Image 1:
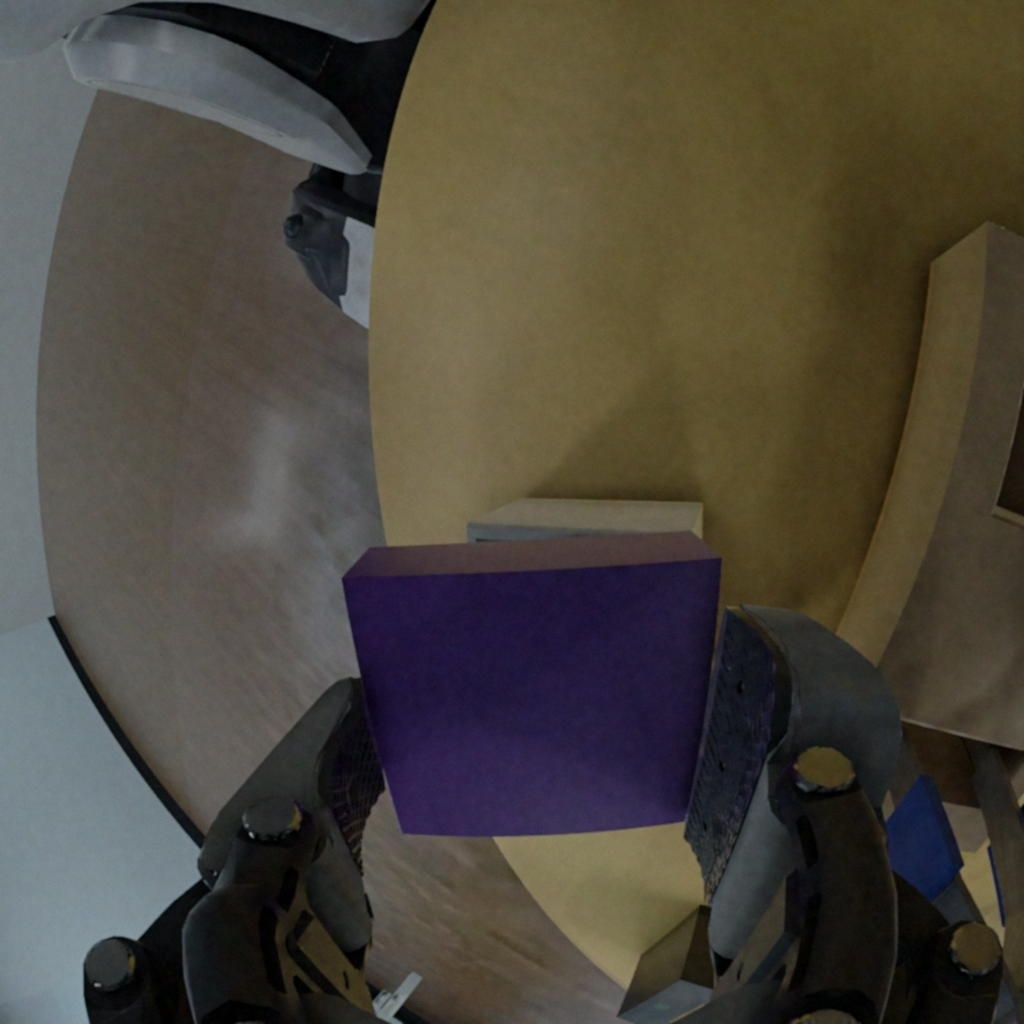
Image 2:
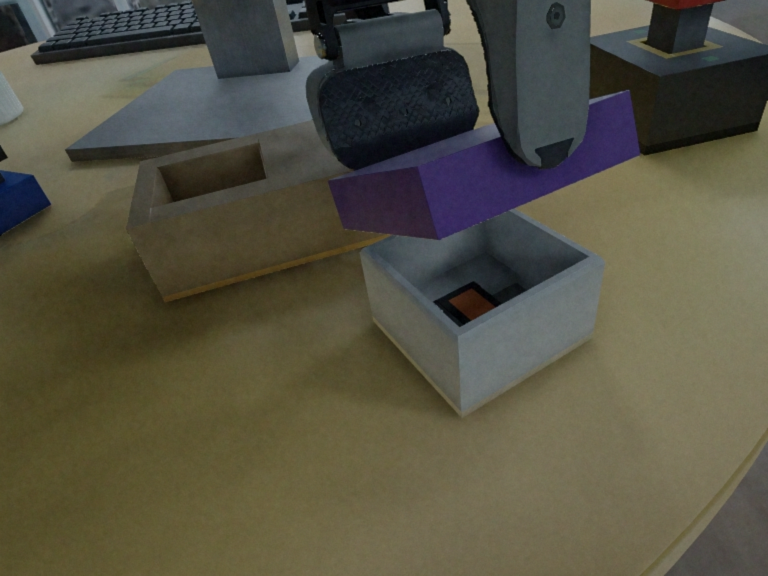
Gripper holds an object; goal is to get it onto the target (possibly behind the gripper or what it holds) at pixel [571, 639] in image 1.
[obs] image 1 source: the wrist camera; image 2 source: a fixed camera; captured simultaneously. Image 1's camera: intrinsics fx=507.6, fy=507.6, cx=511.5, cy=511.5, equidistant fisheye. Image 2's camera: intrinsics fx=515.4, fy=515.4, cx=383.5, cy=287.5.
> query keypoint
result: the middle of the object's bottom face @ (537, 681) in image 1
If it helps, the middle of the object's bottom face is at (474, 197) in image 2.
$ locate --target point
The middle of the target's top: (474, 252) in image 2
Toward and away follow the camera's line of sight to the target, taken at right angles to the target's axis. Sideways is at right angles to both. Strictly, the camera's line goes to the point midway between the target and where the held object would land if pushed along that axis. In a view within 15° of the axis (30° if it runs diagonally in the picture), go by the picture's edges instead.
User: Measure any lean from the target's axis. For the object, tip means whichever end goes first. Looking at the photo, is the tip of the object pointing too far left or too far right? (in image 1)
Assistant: It's pointing too far left.
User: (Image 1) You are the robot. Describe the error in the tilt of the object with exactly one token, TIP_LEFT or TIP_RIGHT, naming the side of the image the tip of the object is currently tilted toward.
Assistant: TIP_LEFT
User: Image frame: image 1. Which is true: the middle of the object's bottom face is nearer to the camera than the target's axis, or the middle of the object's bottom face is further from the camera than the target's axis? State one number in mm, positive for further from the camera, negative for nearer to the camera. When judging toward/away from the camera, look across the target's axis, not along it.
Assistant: 0.5
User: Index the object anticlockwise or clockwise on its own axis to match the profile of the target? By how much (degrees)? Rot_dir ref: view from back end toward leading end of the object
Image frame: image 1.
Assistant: Anticlockwise, 1°
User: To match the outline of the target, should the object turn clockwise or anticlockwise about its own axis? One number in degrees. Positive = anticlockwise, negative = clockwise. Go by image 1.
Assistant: 1
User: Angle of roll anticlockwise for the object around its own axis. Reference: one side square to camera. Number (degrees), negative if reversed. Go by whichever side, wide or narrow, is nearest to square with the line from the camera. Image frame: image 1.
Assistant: 1
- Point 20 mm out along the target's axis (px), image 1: (541, 677)
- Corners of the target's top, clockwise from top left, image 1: (463, 525), (688, 535), (675, 745), (482, 710)
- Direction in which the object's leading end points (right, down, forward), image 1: [0.03, -0.24, 0.97]
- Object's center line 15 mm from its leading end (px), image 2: (461, 148)
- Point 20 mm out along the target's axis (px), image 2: (472, 200)
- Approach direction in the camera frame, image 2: [0.13, 0.76, 0.63]
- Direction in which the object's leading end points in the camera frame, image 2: [0.30, 0.91, 0.28]
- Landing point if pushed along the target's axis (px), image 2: (475, 252)
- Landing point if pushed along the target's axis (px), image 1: (569, 640)
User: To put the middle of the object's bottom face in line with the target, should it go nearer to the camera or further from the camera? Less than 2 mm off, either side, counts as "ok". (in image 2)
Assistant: ok
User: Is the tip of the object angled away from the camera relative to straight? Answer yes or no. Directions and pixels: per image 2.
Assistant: no
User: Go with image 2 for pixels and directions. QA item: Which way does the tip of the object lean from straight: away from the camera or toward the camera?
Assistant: The tip leans 21° toward the camera.
